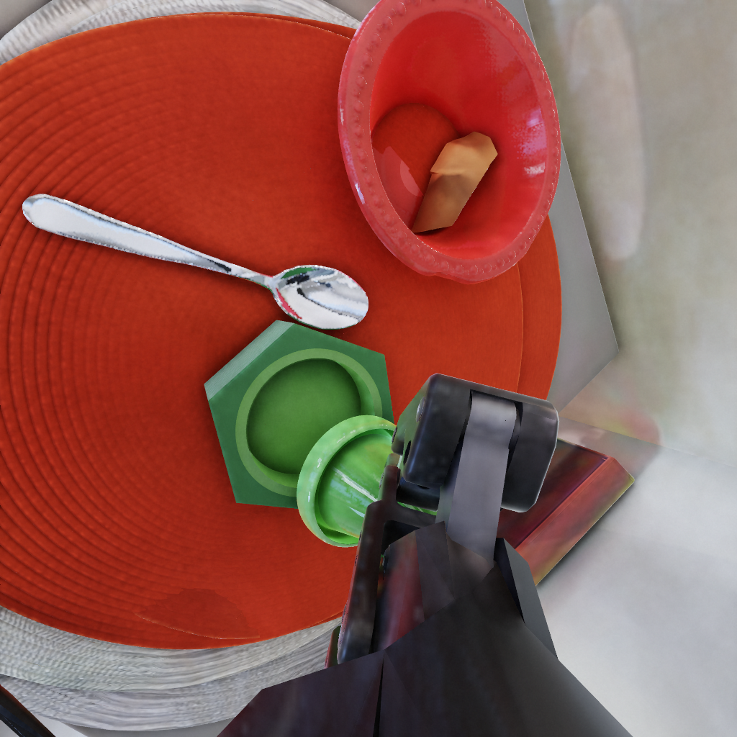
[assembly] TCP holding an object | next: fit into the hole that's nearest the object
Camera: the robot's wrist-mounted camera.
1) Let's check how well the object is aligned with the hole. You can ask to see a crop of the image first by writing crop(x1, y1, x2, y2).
crop(140, 210, 510, 580)
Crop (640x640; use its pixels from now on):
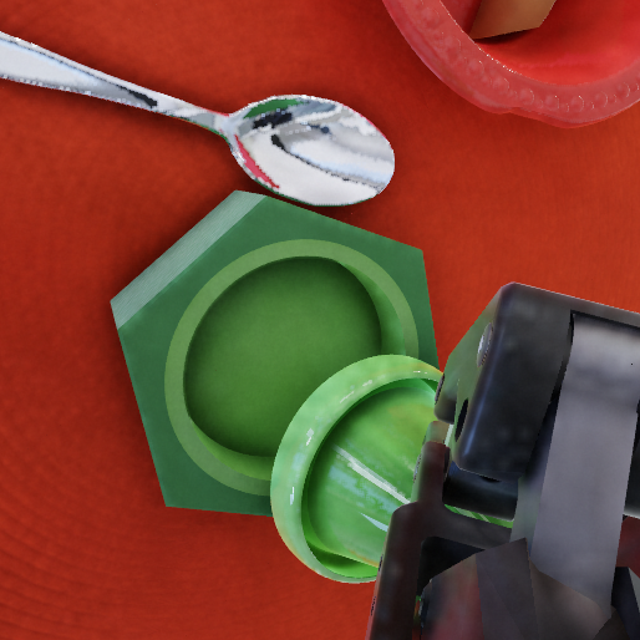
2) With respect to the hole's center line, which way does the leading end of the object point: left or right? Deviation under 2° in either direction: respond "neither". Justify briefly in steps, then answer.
Leading end at (371, 460)
20 mm back along its center line: (408, 489)
If it were straight, that would be at (399, 489)
The difference has a component of 9.5 px right
At about 3.18 px/mm, that's 9.5 / 3.18 = 3.0 mm
Its tail end leans asin(3.0 / 20) = 9° that way, so its leading end points left
Final answer: Left
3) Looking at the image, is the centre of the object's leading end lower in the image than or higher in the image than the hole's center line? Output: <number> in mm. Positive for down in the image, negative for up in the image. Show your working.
Leading end at (371, 460), hole at (302, 370)
Gap along the axis ≈ 10.6 mm
Pushed straight in, it lands at (358, 447)
Its miss has a component of 86.4 px down in the image
Scale that way ≈ 2.96 px/mm
Offset = 86.4 / 2.96 = 29.2 mm
Final answer: 29.2
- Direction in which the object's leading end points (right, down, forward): [-0.57, -0.18, 0.80]
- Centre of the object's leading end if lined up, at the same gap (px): (313, 381)
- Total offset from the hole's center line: 34.4 mm
